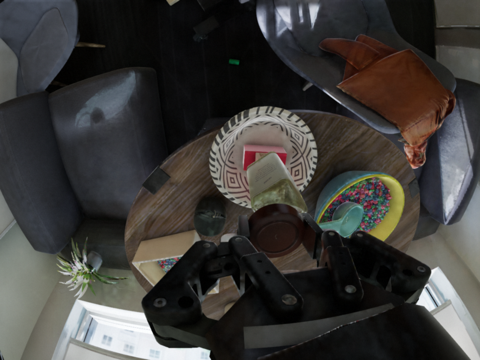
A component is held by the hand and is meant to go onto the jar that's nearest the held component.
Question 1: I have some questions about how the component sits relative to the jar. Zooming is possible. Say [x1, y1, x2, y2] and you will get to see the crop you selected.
[210, 180, 320, 290]
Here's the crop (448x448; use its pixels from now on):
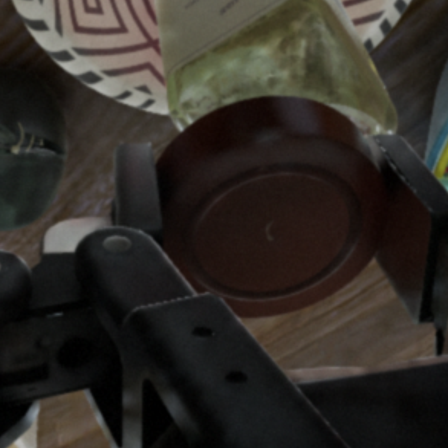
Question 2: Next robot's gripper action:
Move the component 9.4 mm right and 9.3 mm away from the camera. Then guide it straight on.
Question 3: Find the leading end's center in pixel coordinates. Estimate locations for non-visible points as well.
(261,193)
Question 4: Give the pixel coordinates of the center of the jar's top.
(306,179)
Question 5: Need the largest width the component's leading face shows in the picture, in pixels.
232 px
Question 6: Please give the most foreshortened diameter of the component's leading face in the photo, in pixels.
175 px
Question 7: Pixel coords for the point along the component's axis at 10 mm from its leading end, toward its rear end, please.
(270,227)
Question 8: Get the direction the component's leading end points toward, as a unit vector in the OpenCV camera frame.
[-0.04, -0.46, 0.89]
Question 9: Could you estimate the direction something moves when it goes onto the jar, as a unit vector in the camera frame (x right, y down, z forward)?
[-0.03, -0.47, 0.88]
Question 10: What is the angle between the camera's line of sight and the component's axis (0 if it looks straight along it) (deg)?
41°
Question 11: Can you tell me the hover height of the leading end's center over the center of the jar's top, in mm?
10.6 mm
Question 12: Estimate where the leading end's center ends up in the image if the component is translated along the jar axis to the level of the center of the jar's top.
(253,158)
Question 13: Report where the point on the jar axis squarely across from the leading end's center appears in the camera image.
(317,213)
